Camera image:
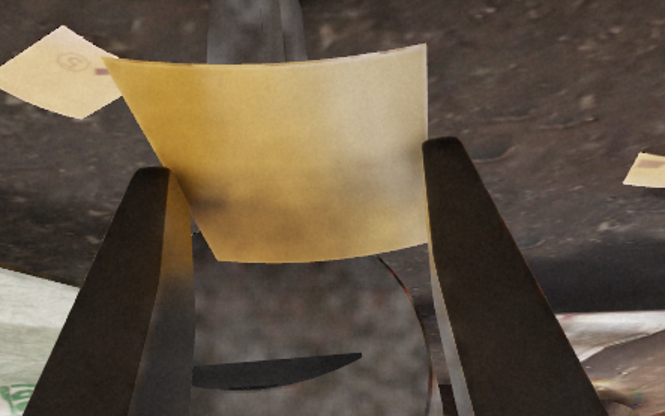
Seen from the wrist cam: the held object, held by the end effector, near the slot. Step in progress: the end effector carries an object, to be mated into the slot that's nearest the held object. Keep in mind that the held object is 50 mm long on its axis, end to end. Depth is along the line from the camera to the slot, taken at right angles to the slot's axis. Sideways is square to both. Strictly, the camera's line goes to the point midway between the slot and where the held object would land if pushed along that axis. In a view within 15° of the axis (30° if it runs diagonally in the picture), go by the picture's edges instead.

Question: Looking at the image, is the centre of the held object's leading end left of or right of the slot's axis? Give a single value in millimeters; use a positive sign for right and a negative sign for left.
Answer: 16.3

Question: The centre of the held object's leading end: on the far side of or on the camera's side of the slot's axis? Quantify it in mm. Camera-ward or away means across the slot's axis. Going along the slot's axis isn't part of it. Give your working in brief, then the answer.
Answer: Leading end at (323, 257), slot at (254, 375)
Gap along the axis ≈ 16.4 mm
Pushed straight in, it lands at (340, 296)
Its miss has a component of 23.2 px away from the camera
Scale that way ≈ 6.64 px/mm
Offset = 23.2 / 6.64 = 3.5 mm
Final answer: 3.5 mm to the far side

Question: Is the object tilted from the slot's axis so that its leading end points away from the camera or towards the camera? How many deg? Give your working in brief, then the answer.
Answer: If it were straight, the object would be seen about 22° from end-on
It's seen about 24° from end-on
Its tail end leans 24 - 22 = 2° away from the camera, so its leading end points towards the camera
Final answer: 2° towards
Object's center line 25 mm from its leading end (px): (287, 172)
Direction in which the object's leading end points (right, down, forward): [0.24, 0.37, 0.90]
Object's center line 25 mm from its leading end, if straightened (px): (288, 177)
